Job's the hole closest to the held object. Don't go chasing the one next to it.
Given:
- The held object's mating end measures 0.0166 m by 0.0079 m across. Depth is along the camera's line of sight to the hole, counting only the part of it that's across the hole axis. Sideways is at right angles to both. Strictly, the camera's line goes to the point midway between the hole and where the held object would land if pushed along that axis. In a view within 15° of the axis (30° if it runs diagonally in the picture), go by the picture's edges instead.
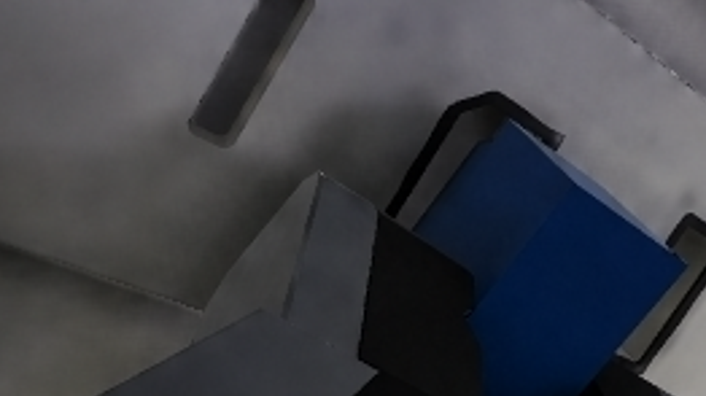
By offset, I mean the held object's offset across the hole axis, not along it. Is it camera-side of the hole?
Yes.

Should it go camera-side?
No.

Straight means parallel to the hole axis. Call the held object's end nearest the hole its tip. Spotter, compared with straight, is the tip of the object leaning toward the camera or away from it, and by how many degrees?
Away from the camera, 10°

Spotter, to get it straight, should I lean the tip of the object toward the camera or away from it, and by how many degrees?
Toward the camera, 10°

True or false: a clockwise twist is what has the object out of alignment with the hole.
True

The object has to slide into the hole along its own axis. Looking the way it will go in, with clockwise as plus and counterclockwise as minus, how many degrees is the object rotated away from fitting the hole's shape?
+3°

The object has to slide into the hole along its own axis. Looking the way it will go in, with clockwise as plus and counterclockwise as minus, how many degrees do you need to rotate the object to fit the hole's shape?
-3°
